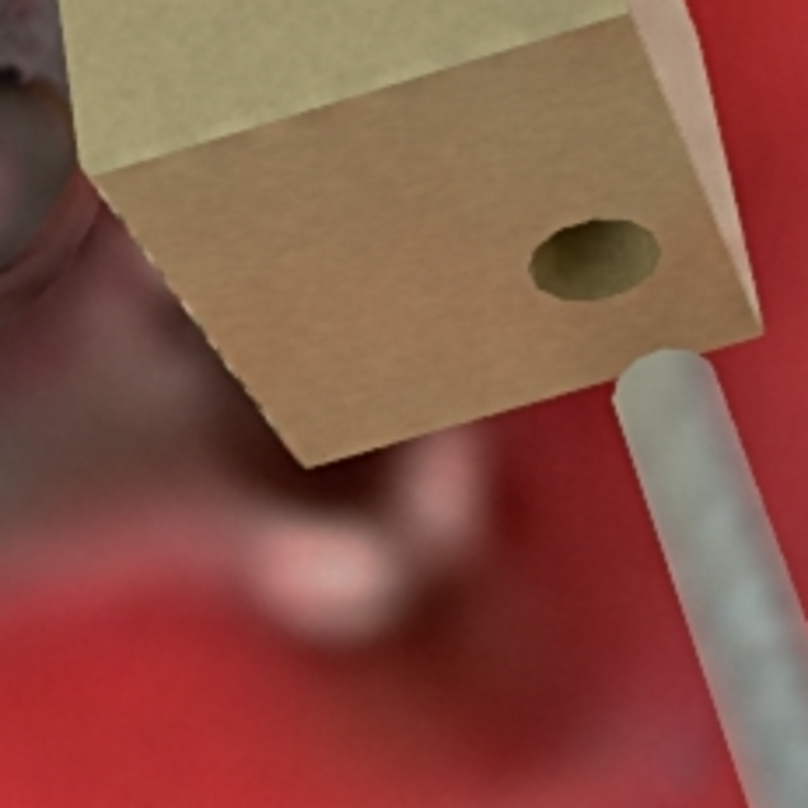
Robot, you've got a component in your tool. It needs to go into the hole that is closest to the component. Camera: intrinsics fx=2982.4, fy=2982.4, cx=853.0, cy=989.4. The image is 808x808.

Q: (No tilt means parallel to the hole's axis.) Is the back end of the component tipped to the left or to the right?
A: right
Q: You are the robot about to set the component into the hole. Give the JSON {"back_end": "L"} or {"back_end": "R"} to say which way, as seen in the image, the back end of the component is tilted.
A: {"back_end": "R"}
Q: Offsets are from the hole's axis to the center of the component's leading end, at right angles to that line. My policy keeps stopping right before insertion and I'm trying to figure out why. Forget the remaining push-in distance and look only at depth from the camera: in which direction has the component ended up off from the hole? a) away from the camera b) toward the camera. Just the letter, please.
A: a
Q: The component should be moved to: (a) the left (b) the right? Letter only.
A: a
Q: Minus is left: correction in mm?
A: -2.7 mm
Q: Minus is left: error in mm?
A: 2.7 mm
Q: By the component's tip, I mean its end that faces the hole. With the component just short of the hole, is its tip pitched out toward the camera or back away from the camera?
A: Back away from the camera
